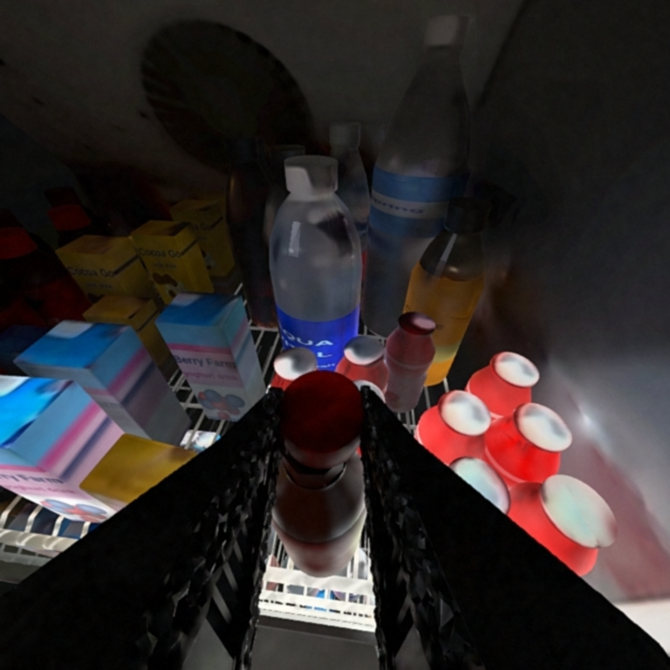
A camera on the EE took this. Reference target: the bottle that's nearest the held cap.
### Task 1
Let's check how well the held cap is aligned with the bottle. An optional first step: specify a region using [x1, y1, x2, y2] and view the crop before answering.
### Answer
[280, 370, 440, 530]
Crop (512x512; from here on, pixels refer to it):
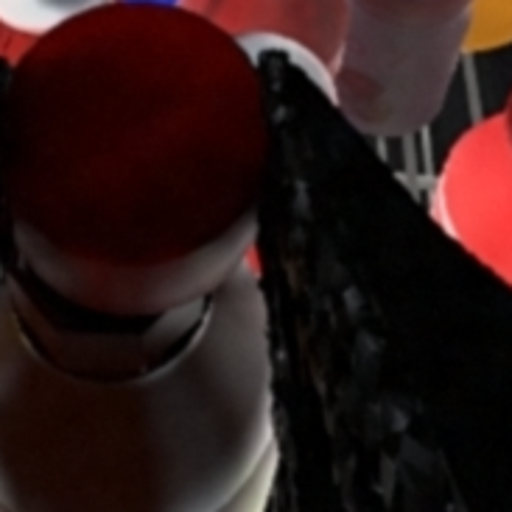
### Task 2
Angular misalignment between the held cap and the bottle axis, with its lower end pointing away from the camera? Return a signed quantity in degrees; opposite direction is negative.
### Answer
10
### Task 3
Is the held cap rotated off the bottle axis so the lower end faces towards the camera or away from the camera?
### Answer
away
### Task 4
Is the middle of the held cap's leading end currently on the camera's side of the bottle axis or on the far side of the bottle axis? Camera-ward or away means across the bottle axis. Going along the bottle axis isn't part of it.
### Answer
far side
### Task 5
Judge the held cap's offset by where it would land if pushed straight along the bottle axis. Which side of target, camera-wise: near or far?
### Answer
Far.
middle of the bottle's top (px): (107, 231)
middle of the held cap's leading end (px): (136, 172)
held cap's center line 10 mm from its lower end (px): (135, 139)
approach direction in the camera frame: [-0.01, 0.74, 0.68]
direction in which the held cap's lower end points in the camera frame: [-0.02, 0.60, 0.80]
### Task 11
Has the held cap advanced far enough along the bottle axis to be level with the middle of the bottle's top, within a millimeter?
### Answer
no
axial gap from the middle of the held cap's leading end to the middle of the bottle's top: 8.2 mm
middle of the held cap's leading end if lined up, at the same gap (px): (104, 197)
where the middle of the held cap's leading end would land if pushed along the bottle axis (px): (138, 206)
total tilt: 10 degrees
